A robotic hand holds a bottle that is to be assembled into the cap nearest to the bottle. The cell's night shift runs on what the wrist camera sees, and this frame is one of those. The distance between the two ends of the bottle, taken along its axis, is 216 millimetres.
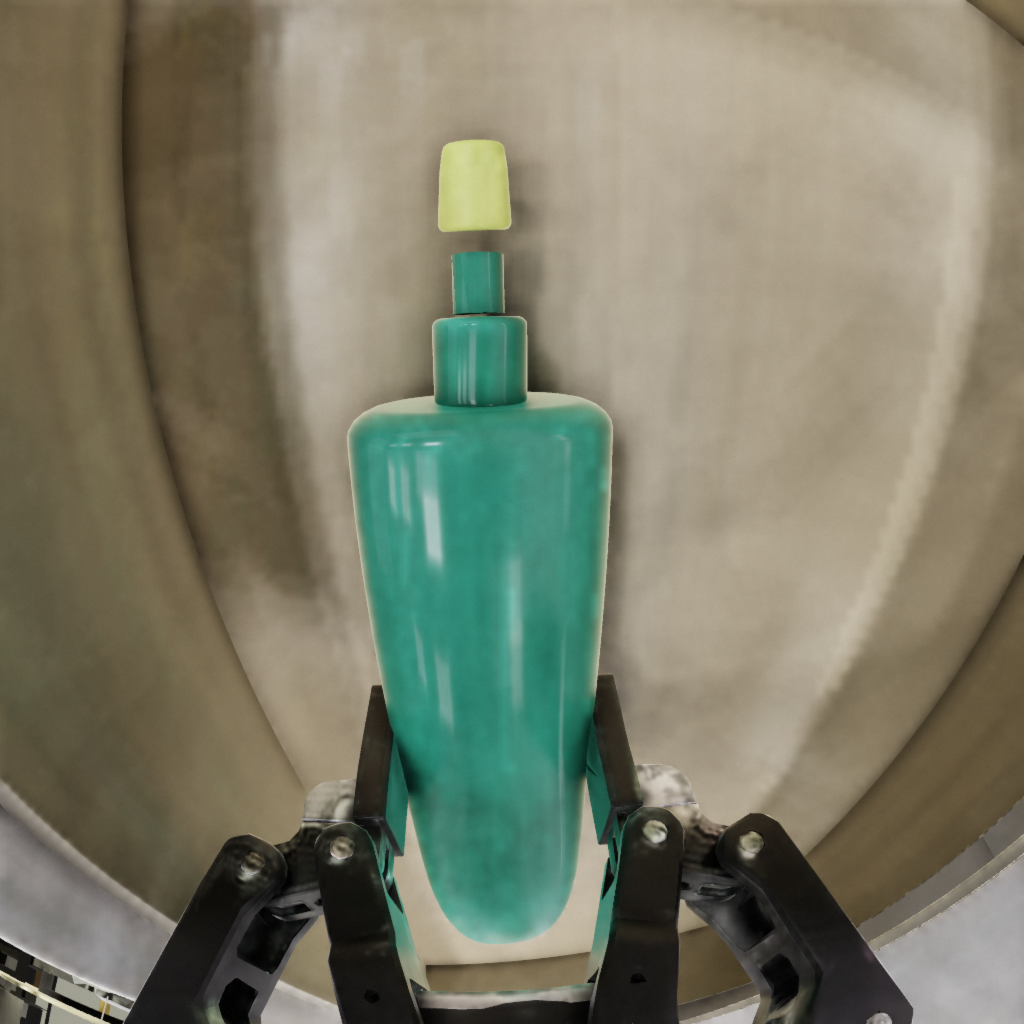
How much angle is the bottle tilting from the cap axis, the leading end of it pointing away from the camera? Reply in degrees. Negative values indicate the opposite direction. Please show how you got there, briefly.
Leading end at [477, 254]
50 mm back along its center line: [485, 533]
If it were straight, that would be at [486, 511]
The difference has a component of 25.2 px closer to the camera
At about 2.75 px/mm, that's 25.2 / 2.75 = 9.2 mm
Its tail end leans asin(9.2 / 50) = 11° that way, so its leading end points farther from the camera
=> +11
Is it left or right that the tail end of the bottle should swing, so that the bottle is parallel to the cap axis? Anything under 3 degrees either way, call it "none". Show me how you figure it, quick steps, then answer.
Leading end at [477, 254]
50 mm back along its center line: [485, 533]
If it were straight, that would be at [486, 511]
The difference has a component of 1.4 px left
At about 5.14 px/mm, that's 1.4 / 5.14 = 0.3 mm
Its tail end leans asin(0.3 / 50) = 0° that way
=> none
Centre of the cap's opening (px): [475, 230]
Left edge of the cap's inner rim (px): [444, 231]
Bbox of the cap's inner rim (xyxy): [445, 229, 504, 231]
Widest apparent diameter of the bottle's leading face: 52 px
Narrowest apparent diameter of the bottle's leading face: 7 px
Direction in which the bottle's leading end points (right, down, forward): [-0.02, -0.94, -0.35]
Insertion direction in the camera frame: [-0.01, -0.85, -0.52]
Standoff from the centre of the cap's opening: 4.3 mm
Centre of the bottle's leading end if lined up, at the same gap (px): [475, 255]
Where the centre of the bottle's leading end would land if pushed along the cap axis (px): [476, 230]
